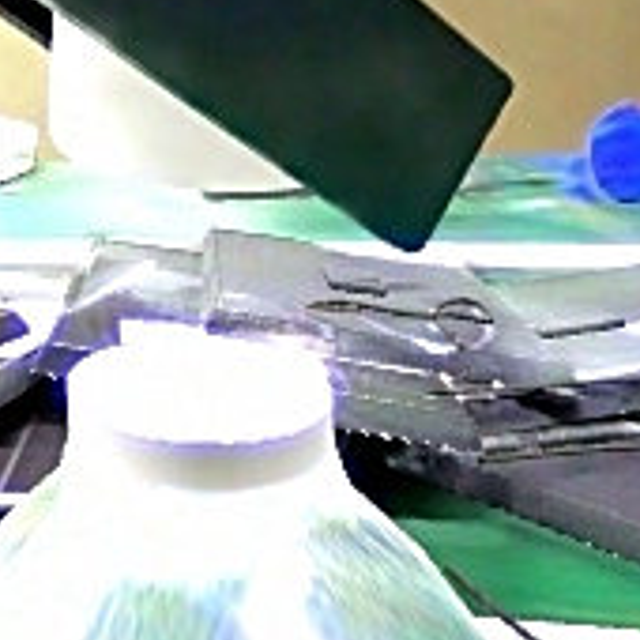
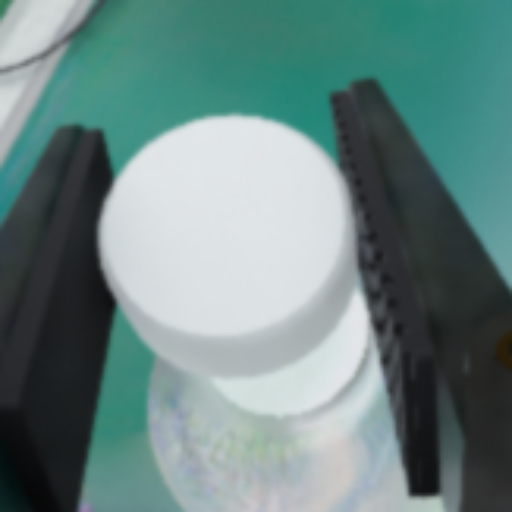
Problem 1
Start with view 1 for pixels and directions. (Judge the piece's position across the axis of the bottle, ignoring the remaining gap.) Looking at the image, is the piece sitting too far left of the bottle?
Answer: No
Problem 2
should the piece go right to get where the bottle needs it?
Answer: no
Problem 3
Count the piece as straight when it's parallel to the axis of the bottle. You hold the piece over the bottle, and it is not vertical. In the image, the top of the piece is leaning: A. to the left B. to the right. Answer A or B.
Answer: B
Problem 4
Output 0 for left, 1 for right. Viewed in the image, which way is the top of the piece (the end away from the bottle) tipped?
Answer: 1
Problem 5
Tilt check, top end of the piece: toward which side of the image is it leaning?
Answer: Right
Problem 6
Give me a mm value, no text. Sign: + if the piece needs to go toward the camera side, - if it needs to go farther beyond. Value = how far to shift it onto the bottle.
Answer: 2
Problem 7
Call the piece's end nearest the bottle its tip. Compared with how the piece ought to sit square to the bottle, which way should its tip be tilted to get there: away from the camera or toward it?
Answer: Toward it
